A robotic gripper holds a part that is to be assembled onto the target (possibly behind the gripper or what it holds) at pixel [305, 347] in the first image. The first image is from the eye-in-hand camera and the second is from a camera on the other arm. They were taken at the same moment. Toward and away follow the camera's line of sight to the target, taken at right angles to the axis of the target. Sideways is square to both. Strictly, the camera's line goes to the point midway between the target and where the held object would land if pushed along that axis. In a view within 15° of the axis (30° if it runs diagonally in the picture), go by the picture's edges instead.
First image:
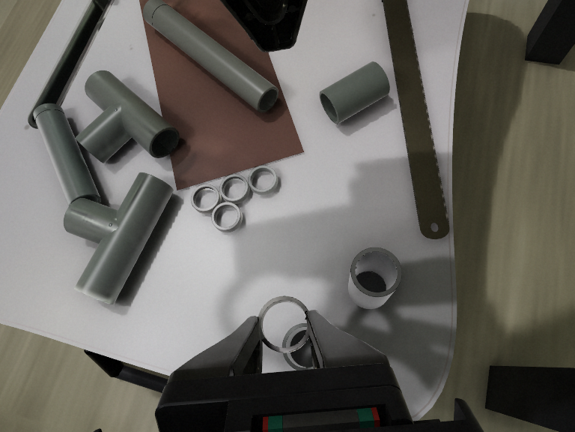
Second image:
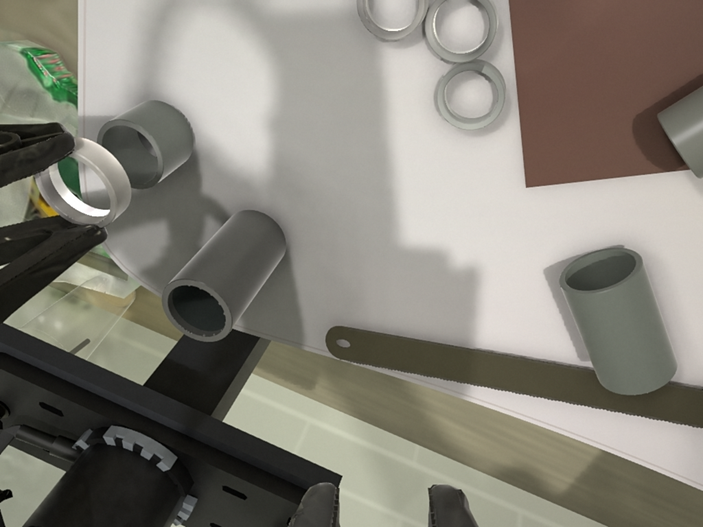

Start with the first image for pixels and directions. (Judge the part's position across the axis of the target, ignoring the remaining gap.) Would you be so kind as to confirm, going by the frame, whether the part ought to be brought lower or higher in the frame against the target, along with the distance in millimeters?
Lower, 9 mm
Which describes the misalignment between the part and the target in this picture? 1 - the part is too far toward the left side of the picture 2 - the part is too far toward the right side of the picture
1
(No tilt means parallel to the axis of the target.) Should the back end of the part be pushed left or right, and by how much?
Left, 4.0°
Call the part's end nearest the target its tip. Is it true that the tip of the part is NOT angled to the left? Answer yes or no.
no
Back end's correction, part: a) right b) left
b
